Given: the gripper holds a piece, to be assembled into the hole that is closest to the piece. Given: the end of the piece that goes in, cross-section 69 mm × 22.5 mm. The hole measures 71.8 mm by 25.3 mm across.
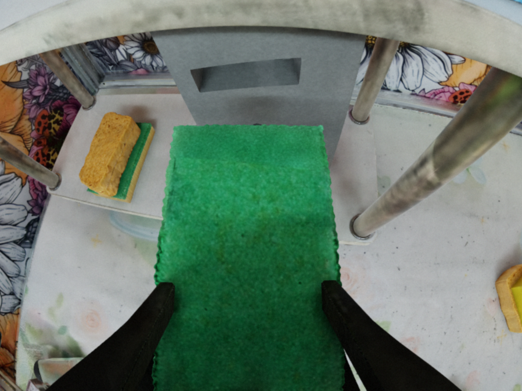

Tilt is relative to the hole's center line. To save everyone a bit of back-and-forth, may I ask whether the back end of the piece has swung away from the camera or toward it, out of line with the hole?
Toward
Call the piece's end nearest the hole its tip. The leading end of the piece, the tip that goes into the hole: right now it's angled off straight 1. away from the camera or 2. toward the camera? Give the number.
1
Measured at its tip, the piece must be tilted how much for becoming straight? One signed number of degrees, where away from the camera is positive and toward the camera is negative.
-2°
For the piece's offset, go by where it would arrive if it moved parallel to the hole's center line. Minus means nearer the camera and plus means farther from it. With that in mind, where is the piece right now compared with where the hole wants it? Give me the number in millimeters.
-18.4 mm
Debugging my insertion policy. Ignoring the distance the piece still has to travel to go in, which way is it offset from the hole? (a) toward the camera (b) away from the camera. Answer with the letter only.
a
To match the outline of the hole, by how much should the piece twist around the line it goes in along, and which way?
Anticlockwise, 7°.
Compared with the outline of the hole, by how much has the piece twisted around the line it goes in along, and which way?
Clockwise, 7°.
